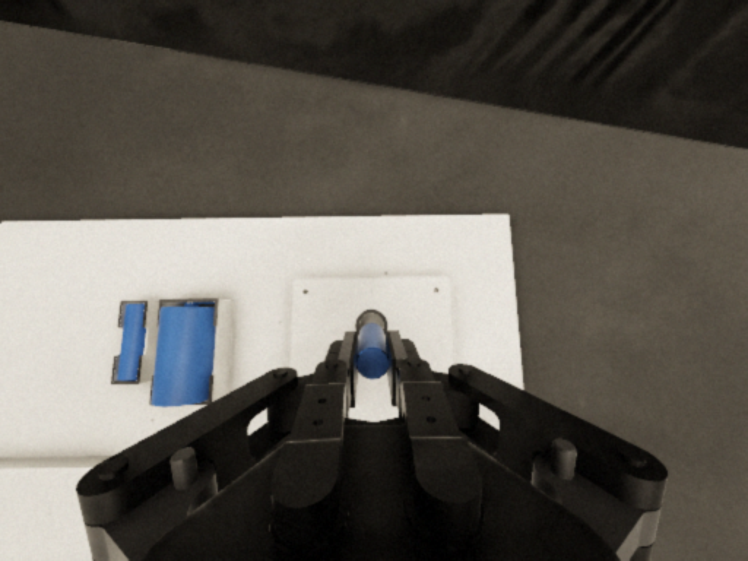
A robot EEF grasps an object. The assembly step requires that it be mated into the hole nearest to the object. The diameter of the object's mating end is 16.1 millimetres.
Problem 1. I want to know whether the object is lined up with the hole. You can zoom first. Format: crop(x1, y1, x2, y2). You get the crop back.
crop(300, 260, 450, 410)
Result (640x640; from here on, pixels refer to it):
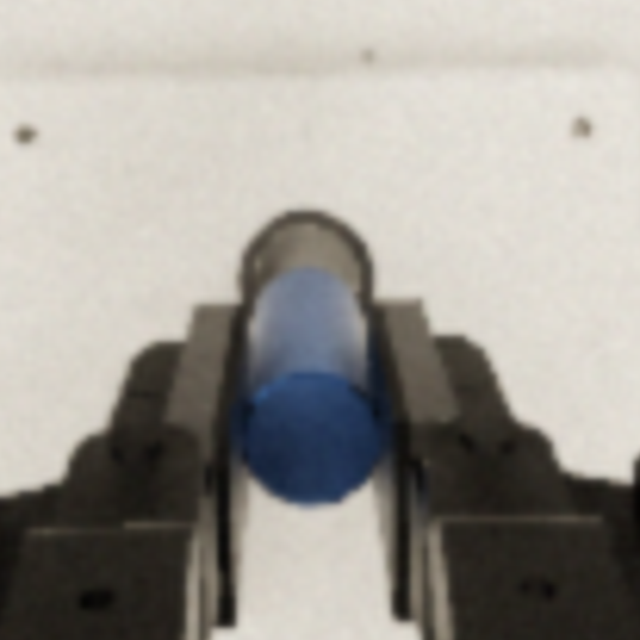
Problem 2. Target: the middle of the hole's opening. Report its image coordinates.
x=306, y=278
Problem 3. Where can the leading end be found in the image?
x=306, y=316
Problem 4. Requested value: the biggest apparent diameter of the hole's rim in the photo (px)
107
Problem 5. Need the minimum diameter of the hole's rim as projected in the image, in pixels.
104
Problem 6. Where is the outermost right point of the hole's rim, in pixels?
x=359, y=278
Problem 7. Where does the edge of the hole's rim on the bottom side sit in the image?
x=306, y=332
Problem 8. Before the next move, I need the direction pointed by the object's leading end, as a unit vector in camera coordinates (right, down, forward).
[-0.01, -0.09, 1.00]
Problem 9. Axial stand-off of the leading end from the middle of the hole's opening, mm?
Can't tell exactly from nearly end-on: roughly 0 to 13 mm. A look from the side would help.
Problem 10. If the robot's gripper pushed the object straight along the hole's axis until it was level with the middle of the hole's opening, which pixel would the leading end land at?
x=307, y=314
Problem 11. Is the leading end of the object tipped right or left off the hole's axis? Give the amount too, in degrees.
1° left
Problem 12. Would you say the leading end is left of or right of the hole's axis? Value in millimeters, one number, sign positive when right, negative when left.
0.2
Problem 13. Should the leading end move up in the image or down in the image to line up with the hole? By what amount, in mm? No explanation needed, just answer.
5.7 mm up
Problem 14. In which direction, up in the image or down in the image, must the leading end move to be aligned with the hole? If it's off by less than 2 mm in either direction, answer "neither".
Up
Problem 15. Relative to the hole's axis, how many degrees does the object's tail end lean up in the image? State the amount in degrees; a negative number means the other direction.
-14
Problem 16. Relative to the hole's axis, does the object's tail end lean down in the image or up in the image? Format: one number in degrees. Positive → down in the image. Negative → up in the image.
14
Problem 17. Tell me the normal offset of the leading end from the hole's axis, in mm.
5.7
